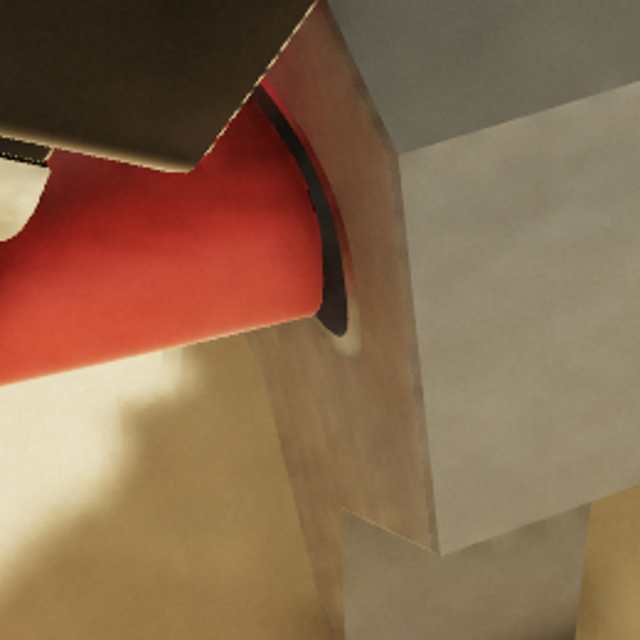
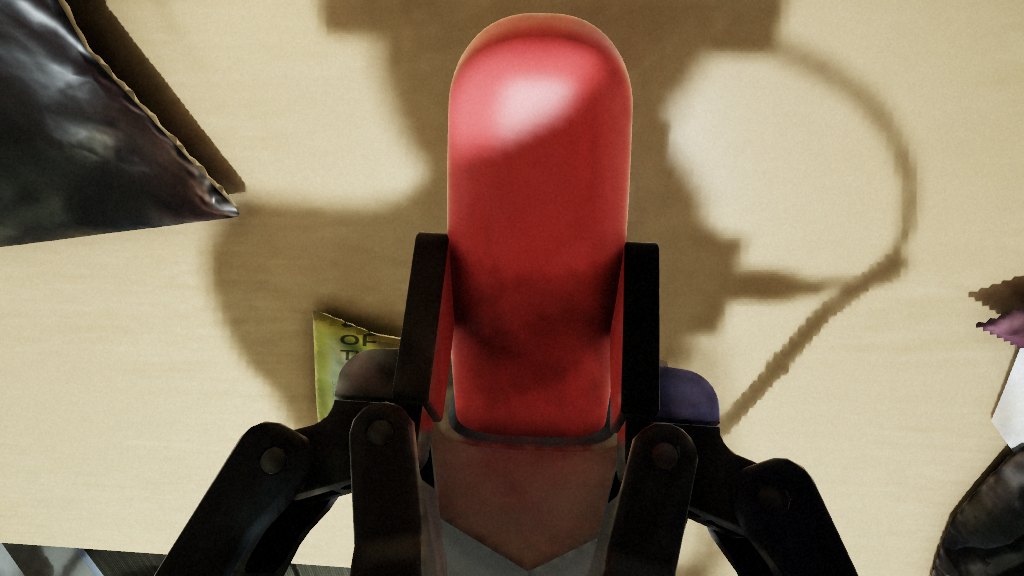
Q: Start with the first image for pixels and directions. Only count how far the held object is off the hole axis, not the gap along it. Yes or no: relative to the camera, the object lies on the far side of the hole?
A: No
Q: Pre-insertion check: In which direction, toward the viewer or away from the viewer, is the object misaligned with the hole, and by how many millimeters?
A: Toward the viewer, 1 mm
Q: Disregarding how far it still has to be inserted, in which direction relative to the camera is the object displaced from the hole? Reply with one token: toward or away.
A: toward
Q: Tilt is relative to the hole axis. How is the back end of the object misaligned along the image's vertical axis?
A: Tilted up
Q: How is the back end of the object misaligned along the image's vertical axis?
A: Tilted up
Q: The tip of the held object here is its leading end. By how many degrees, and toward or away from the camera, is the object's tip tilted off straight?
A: 4 degrees, away from the camera.
